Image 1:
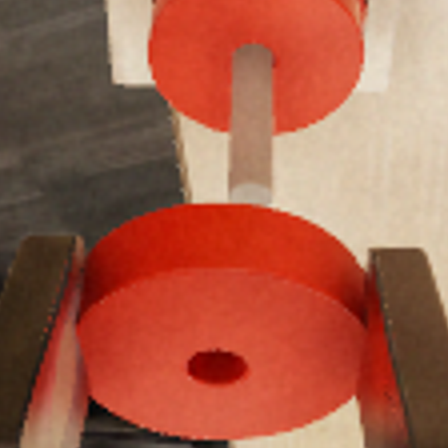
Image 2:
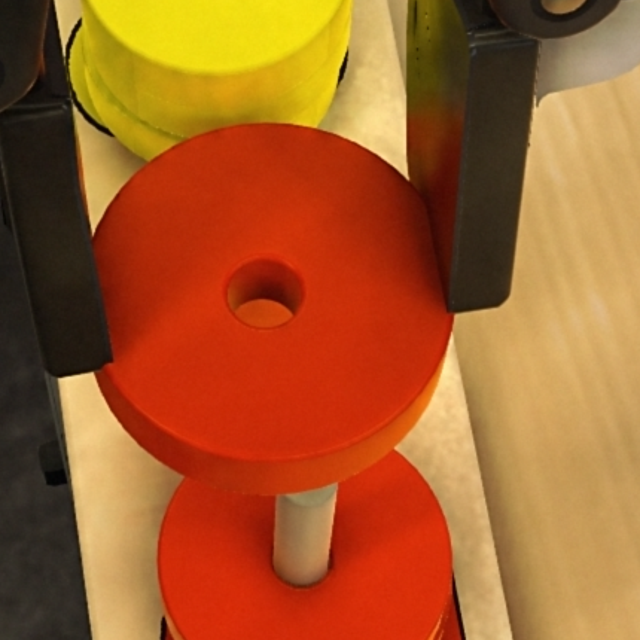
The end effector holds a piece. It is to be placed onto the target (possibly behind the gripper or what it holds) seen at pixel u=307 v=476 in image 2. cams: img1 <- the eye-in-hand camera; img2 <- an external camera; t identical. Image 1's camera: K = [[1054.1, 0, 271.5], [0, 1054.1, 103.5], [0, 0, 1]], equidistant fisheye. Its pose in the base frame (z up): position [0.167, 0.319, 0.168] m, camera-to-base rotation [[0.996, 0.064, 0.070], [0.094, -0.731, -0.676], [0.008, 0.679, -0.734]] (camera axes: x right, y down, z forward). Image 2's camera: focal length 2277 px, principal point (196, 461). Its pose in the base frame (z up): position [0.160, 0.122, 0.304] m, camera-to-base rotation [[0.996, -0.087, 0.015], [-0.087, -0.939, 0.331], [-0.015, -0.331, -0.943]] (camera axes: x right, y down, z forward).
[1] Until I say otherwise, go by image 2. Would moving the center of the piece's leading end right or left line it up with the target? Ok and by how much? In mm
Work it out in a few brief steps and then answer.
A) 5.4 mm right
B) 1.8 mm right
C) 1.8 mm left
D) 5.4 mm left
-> Leading end at (266, 327), target at (307, 476)
Gap along the axis ≈ 24.5 mm
Pushed straight on, it lands at (263, 412)
Its miss has a component of 48.0 px left
Scale that way ≈ 8.93 px/mm
Offset = 48.0 / 8.93 = 5.4 mm
Final answer: A
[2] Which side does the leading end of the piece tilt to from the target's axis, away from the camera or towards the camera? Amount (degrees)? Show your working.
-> Leading end at (266, 327)
10 mm back along its center line: (269, 286)
If it were straight, that would be at (268, 288)
The difference has a component of 1.9 px away from the camera
At about 9.34 px/mm, that's 1.9 / 9.34 = 0.2 mm
Its back end leans asin(0.2 / 10) = 1° that way, so its leading end points towards the camera
Final answer: Towards, 1°
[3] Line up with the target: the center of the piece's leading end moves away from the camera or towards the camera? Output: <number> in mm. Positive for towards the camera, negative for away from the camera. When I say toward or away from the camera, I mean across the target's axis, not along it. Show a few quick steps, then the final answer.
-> Image 2: leading end at (266, 327), target at (307, 476)
Image 1: leading end at (222, 298), target at (250, 199)
Let g be the gap along the axis, d the offset away from image 2's camera, and s the offset to the right in image 2
s ≈ -5.4 mm
In image 2 it looks 14.8 mm out along the axis: 0.33 g + 0.94 d + 0.03 s = 14.8
In image 1 it looks 12.6 mm out along the axis: 0.74 g - 0.65 d + 0.16 s = 12.6
Solving: g = 24.6 mm, d = 7.3 mm
Final answer: 7.3
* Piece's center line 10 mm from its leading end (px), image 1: (221, 364)
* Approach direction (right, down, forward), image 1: [-0.01, -0.68, 0.73]
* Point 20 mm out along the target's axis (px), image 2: (313, 413)
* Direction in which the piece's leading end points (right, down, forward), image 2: [0.01, 0.35, 0.94]
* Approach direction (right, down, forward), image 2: [0.01, 0.33, 0.94]
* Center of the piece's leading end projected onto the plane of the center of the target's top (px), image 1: (226, 159)
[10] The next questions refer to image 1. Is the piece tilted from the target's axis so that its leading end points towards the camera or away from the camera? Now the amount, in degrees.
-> Away, 1°
